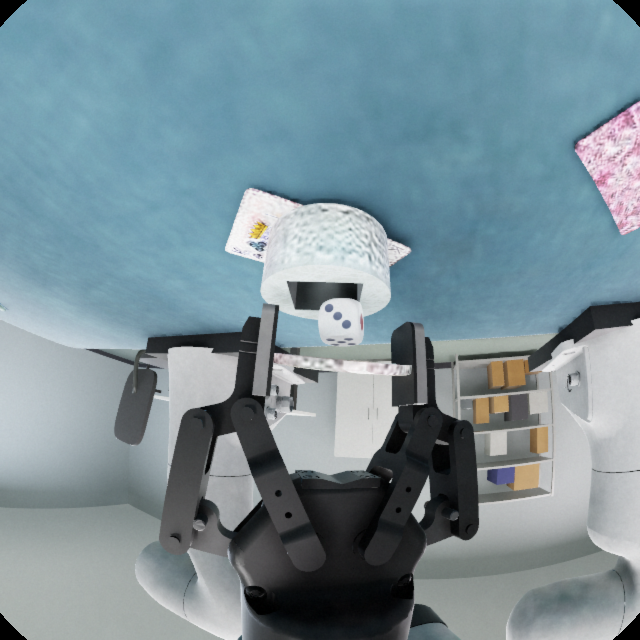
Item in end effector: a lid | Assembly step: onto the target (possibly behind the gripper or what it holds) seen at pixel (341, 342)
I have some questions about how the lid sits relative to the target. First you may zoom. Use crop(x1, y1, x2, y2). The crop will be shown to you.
crop(250, 250, 460, 460)
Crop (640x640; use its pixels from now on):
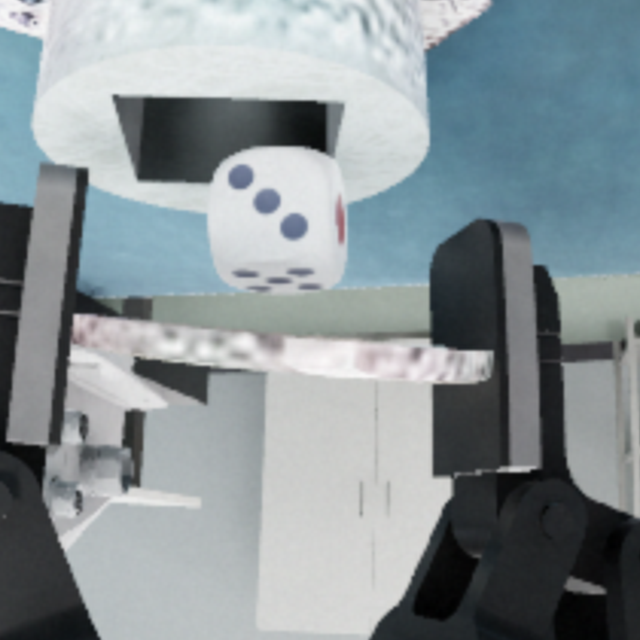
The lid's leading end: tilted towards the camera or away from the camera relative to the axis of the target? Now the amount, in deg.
Towards, 13°
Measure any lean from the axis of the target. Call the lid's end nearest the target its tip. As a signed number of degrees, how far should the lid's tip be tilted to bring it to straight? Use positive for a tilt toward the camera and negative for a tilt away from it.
-13°
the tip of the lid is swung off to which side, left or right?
right
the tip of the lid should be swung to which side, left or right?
left
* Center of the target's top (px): (278, 281)
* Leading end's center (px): (279, 334)
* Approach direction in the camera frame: [0.05, -0.94, 0.34]
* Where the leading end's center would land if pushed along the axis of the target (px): (281, 281)
